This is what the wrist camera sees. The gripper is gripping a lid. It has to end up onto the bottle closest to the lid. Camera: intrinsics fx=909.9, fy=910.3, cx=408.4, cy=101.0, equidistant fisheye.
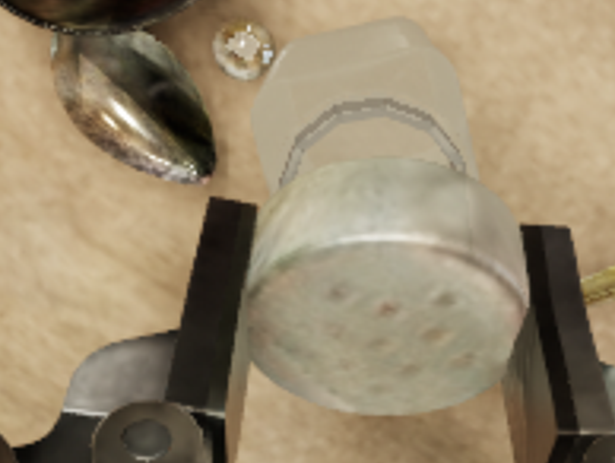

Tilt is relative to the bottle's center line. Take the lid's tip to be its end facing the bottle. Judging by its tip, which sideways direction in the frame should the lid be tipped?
Left

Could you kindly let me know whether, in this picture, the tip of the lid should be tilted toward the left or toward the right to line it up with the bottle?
The tip should be tilted toward the left.

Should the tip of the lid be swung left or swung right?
It should be swung left.

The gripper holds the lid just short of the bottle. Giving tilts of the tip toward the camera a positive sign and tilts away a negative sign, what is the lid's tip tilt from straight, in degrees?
+25°

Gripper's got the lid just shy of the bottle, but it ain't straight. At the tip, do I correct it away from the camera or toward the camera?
Away

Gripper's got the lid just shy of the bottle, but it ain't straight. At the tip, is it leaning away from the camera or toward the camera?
Toward

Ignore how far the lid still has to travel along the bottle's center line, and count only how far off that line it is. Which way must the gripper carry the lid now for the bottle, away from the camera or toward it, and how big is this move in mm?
Away from the camera, 2 mm.
